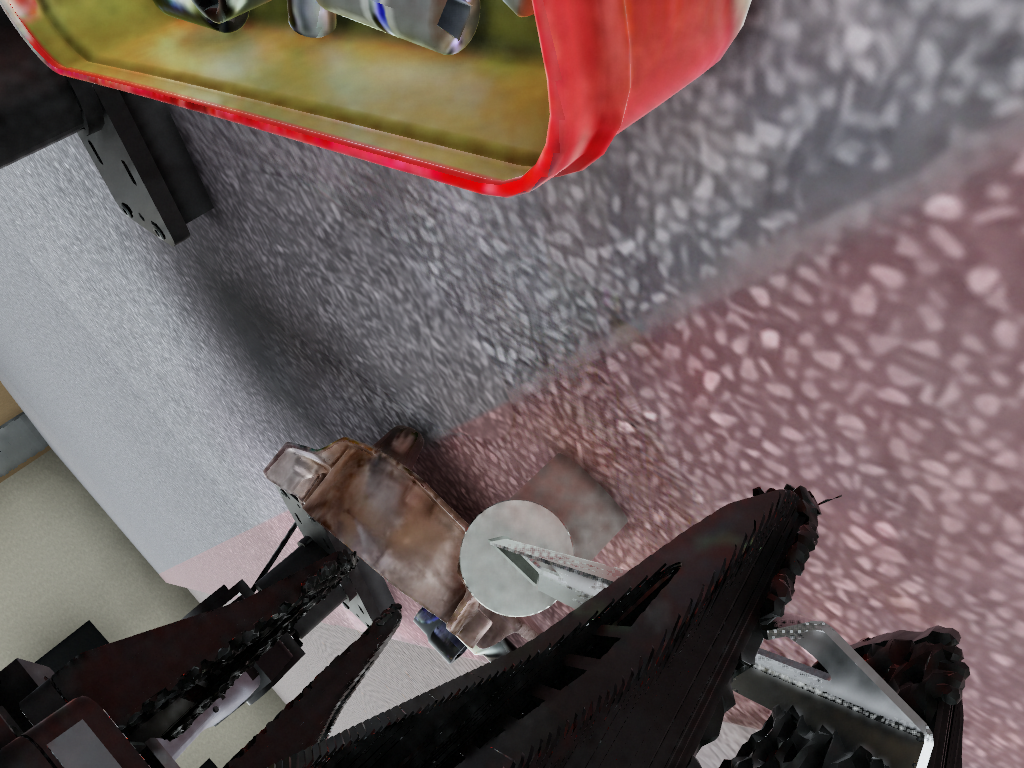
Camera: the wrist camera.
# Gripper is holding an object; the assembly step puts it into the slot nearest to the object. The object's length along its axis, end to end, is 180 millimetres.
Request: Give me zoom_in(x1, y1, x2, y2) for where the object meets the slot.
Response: zoom_in(420, 460, 600, 640)
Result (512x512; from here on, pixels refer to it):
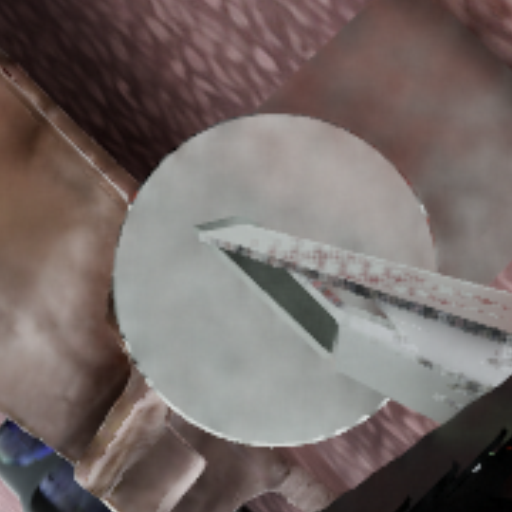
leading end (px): (283, 287)
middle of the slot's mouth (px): (275, 276)
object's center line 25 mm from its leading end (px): (329, 304)
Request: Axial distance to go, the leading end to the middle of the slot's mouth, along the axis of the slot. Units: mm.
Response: Hard to tell from nearly end-on: roughly 7 to 37 mm. A side view would settle it.
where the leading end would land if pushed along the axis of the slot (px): (293, 289)
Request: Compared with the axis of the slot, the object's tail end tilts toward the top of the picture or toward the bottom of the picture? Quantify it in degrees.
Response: 4° down
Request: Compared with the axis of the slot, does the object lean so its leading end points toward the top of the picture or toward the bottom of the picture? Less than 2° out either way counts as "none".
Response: up
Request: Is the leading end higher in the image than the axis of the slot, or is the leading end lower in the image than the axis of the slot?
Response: lower
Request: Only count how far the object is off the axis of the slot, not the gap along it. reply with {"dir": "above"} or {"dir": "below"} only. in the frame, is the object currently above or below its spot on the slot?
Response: {"dir": "below"}
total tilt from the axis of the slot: 14°
